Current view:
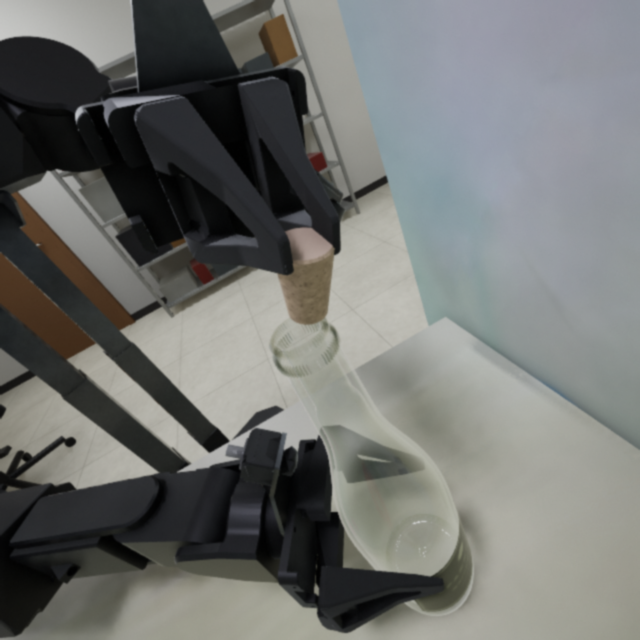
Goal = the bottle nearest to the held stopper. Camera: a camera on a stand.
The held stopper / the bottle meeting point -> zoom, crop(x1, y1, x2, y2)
crop(220, 230, 380, 390)
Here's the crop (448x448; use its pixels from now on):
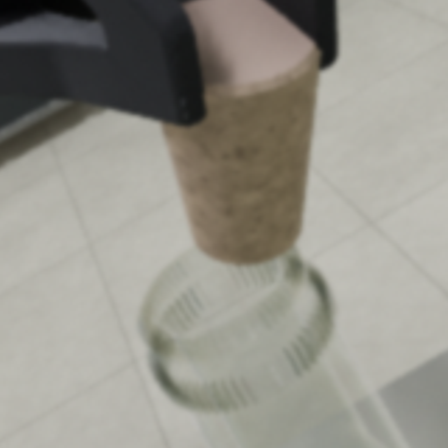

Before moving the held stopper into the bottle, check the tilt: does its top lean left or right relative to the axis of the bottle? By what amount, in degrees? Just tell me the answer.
right, 16°

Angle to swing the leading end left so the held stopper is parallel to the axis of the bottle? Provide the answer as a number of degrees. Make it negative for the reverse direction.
-16
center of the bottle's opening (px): [213, 281]

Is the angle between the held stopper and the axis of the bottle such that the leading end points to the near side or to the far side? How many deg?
far side, 16°

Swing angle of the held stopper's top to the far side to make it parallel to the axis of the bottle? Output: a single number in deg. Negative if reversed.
16
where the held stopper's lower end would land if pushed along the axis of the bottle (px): [263, 261]
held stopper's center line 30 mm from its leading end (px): [233, 59]
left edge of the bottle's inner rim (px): [151, 315]

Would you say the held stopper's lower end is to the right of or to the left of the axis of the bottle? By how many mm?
right, 8 mm

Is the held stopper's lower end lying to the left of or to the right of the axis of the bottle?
right
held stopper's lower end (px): [246, 229]
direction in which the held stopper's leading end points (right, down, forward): [0.03, 0.70, 0.71]
